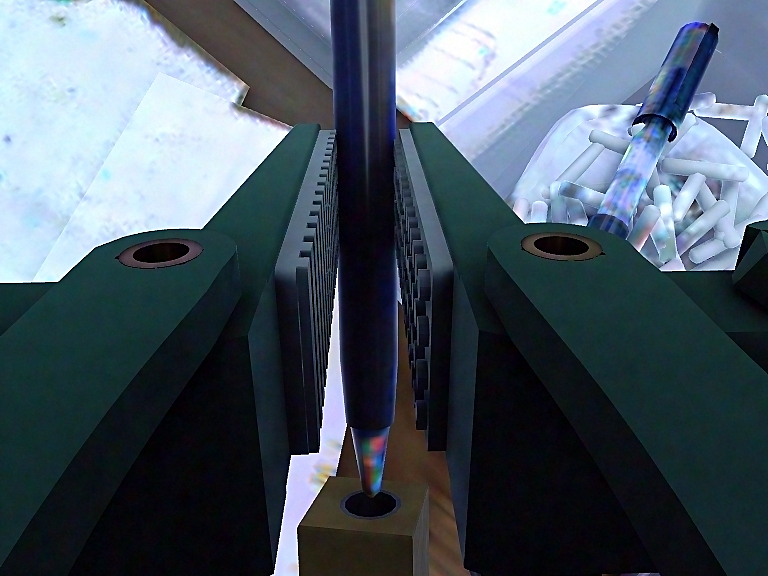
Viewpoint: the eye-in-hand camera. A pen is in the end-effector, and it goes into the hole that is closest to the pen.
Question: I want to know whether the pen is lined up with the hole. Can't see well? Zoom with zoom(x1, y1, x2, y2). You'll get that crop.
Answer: zoom(240, 316, 500, 576)
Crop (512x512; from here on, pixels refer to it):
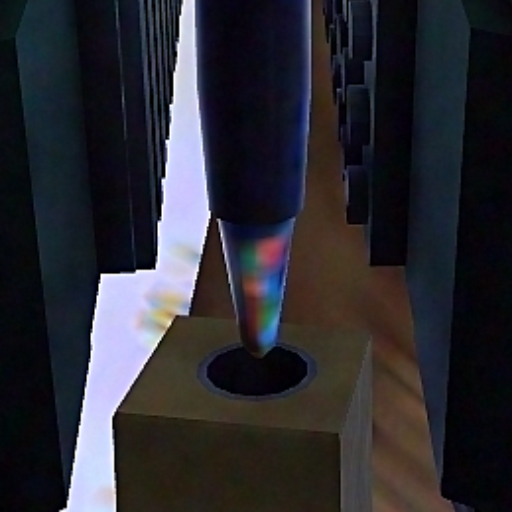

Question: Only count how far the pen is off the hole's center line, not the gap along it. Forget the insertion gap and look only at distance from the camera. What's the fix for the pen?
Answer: Move it away from the camera.

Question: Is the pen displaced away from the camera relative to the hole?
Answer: No

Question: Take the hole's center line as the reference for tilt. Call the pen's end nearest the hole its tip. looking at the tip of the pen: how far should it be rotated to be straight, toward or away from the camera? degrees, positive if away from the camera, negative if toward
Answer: -4°

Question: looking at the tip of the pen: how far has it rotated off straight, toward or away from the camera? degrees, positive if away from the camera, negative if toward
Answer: +4°

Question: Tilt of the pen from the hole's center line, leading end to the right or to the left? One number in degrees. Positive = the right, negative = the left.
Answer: 0

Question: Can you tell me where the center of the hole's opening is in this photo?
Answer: [257, 369]

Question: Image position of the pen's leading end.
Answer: [258, 356]

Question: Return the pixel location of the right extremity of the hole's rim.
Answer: [308, 367]

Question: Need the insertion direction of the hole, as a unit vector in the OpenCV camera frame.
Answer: [0.02, 0.99, 0.17]

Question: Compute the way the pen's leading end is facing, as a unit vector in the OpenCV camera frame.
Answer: [0.01, 0.97, 0.24]

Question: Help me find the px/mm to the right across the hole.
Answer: 8.8

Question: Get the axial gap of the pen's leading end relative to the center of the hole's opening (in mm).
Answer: 2.5 mm

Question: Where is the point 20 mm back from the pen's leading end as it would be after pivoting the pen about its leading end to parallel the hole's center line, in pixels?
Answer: [254, 185]

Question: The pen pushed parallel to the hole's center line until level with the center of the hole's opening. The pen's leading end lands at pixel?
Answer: [259, 377]

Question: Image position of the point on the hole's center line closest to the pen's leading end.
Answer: [256, 348]

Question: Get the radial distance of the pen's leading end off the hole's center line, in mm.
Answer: 1.7 mm
